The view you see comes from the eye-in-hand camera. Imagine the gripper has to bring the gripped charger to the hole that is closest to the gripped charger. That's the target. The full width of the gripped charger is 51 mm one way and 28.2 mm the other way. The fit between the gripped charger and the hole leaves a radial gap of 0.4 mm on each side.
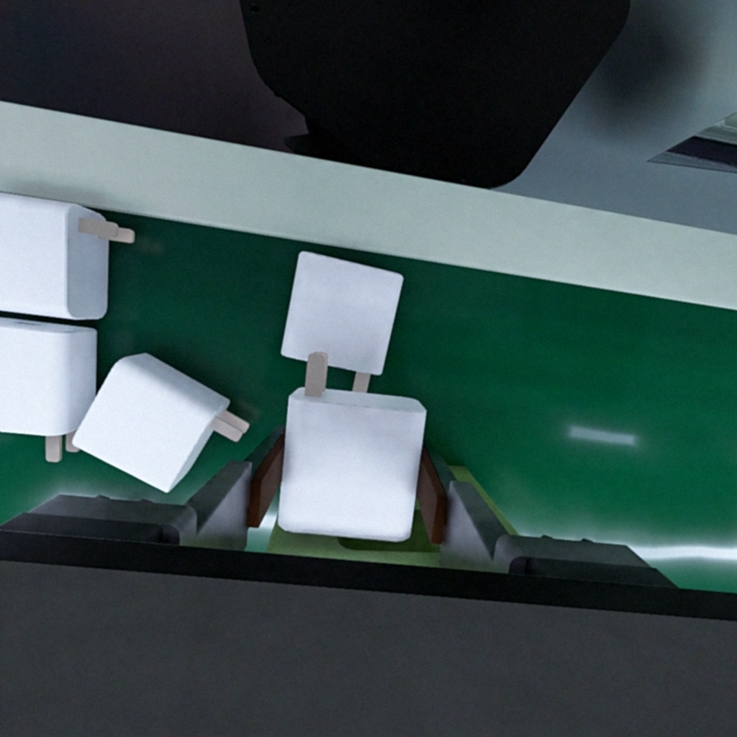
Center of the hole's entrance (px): [400, 528]
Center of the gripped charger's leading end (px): [345, 518]
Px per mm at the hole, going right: 2.5
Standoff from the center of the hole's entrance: 3.0 mm
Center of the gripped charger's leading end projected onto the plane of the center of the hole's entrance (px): [344, 525]

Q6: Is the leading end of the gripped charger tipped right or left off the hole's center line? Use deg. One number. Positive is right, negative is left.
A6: -1

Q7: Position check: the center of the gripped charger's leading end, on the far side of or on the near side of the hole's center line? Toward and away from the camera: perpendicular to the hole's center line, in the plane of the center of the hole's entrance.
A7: Near side

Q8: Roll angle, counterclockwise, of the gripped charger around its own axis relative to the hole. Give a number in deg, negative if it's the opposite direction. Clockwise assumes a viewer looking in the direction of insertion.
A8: -3

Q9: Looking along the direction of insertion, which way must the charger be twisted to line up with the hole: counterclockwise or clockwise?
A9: counterclockwise

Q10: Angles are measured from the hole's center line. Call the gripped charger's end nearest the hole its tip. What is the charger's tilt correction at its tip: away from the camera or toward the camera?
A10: The tip needs 3° away from the camera.

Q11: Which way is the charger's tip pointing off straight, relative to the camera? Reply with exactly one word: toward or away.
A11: toward
